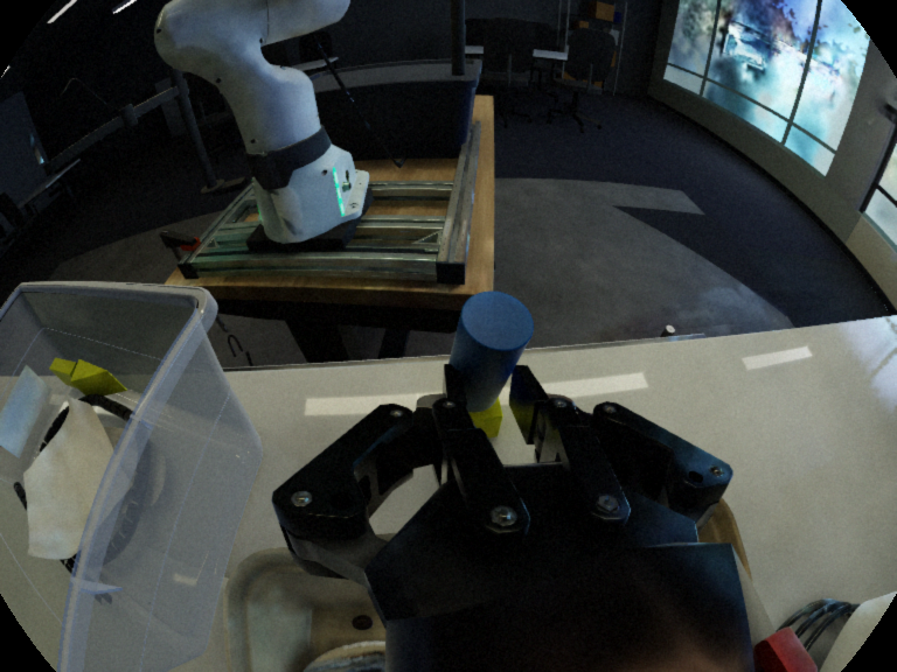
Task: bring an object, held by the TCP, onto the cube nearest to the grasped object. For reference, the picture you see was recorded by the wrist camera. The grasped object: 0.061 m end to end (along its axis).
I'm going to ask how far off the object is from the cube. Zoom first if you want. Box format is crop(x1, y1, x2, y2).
crop(390, 280, 570, 460)
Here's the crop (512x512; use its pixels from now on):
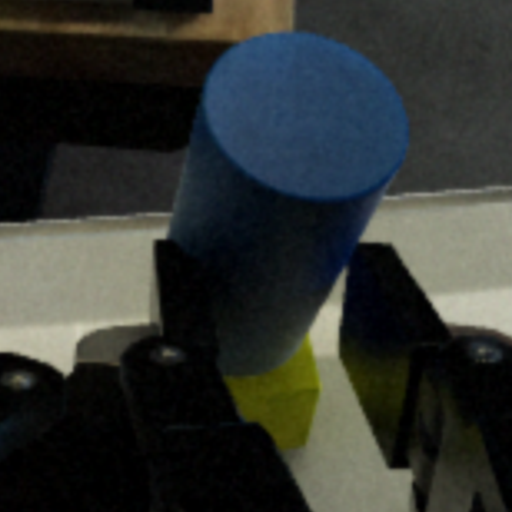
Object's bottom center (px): (232, 305)
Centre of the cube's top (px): (236, 334)
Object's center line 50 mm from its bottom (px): (295, 155)
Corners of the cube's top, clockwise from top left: (152, 281), (293, 264), (324, 389), (172, 410)
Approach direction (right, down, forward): [0.02, 0.64, 0.77]
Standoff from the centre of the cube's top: 0.0040 m
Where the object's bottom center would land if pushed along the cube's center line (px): (231, 316)
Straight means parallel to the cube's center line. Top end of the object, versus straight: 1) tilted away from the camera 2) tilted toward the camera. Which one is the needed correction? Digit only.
1
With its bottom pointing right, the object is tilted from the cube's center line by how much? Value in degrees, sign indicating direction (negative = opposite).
-9
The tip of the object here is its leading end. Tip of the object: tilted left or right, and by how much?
Left by 9°
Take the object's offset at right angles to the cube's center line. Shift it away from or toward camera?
Toward
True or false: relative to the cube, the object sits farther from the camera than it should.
True
